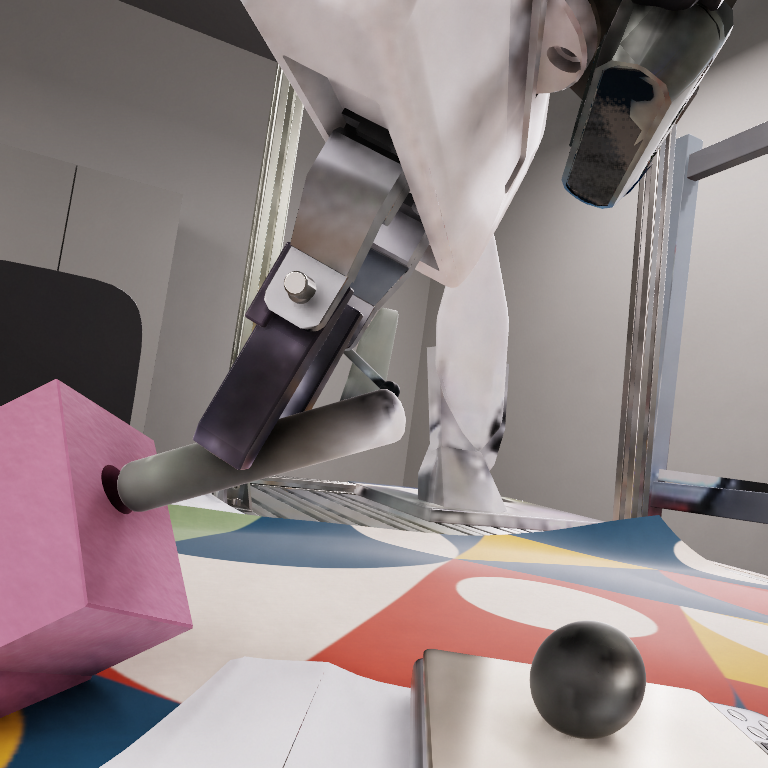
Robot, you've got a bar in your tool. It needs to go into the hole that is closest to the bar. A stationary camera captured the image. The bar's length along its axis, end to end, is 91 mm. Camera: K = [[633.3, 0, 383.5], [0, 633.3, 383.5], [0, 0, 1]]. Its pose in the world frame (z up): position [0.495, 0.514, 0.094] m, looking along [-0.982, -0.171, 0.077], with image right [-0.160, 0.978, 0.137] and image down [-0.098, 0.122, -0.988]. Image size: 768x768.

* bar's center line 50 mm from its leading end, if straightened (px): (267, 421)
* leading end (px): (124, 490)
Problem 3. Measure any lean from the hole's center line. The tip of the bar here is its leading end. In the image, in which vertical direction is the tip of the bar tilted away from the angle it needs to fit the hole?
Up
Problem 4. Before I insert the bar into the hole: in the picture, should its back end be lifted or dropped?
Lifted
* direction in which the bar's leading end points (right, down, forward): [-0.95, 0.28, 0.16]
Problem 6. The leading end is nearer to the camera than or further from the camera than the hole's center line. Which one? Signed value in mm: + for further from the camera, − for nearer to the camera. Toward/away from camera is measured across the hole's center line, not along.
-3
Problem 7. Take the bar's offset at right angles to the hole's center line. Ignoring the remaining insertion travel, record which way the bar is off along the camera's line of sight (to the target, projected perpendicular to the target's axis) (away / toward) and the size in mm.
Toward, 3 mm
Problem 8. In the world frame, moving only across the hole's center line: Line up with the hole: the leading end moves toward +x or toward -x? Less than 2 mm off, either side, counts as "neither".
-x
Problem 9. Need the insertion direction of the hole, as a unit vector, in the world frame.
[0.06, -0.83, -0.55]
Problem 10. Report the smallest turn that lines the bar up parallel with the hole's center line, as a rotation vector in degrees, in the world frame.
[10, -2, 5]
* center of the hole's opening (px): (118, 489)
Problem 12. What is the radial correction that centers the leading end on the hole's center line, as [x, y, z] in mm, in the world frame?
[-2.9, -1.1, 1.3]
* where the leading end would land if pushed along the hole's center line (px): (115, 494)
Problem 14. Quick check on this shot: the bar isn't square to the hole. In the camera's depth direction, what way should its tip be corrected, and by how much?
Toward the camera, 7°
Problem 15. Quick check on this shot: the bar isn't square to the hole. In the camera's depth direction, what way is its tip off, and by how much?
Away from the camera, 7°
